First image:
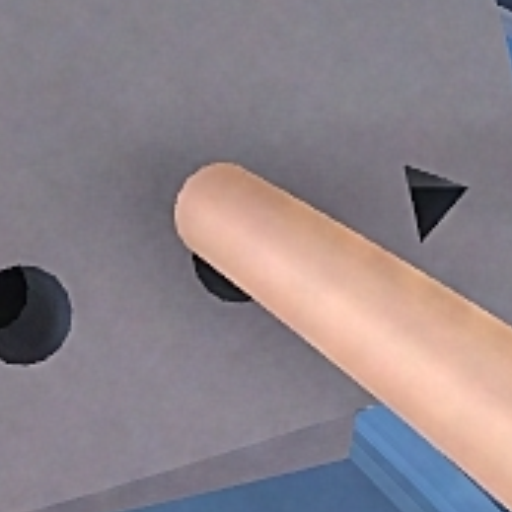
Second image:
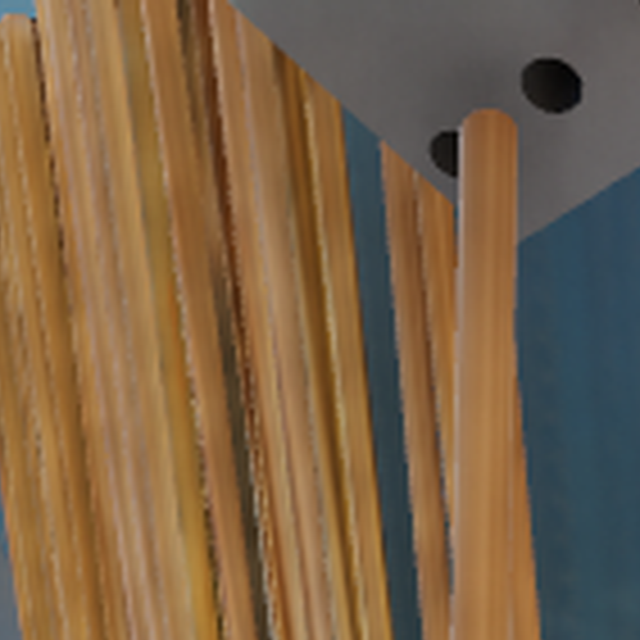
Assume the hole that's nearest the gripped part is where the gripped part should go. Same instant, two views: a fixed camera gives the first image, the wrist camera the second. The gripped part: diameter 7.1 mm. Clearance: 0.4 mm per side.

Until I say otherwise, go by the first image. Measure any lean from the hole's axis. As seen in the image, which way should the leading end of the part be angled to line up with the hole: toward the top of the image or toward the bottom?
bottom
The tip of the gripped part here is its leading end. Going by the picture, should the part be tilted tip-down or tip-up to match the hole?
tip-down
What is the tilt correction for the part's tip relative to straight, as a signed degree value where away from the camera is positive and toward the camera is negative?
+7°
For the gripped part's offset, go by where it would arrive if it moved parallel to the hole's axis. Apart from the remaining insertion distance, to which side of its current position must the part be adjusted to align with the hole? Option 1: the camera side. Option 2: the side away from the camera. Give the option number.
2
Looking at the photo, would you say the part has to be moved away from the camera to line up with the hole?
Yes
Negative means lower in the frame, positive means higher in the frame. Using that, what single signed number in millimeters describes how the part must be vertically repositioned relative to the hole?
-3 mm
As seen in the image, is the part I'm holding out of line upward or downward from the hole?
upward
